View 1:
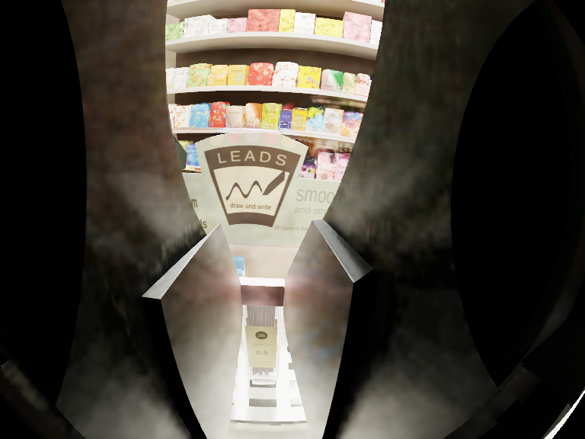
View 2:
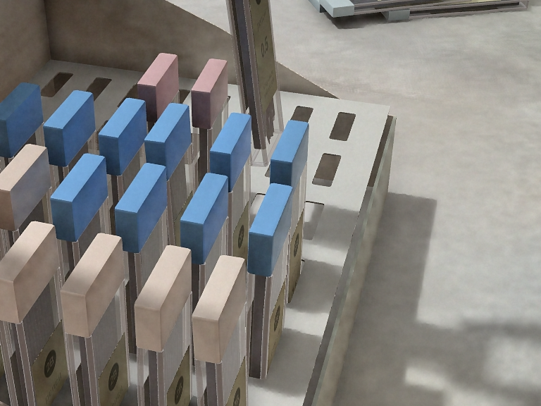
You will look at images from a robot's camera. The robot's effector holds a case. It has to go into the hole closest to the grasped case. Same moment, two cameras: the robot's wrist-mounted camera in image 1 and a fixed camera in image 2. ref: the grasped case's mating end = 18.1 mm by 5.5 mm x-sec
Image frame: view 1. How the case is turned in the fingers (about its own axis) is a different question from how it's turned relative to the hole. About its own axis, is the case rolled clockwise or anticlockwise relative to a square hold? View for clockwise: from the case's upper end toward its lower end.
clockwise
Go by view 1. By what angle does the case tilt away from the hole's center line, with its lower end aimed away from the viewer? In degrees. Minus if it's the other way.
-7
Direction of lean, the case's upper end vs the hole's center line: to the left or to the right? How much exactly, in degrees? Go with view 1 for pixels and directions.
left, 1 degree
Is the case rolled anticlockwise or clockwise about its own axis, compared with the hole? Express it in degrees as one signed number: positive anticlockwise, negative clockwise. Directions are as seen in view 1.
-1
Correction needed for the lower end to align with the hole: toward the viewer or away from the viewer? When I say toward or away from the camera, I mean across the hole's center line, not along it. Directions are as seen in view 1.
away
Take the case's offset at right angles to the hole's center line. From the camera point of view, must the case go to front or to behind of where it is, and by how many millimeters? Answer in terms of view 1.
To behind, 1.7 mm
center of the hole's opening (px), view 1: [262, 383]
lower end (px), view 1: [263, 375]
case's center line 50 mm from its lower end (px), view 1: [261, 322]
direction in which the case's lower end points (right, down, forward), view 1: [-0.07, 0.92, 0.39]
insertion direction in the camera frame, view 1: [-0.09, 0.86, 0.50]
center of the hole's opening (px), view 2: [258, 211]
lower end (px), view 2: [266, 149]
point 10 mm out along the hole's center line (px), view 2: [259, 181]
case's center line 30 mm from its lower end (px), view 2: [254, 44]
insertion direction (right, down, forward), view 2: [-0.03, 0.82, 0.58]
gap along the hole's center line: 20.4 mm
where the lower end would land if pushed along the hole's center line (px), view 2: [265, 212]
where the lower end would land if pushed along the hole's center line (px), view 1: [263, 386]
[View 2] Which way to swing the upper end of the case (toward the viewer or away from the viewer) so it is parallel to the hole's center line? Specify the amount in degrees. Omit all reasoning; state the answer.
toward, 1 degree
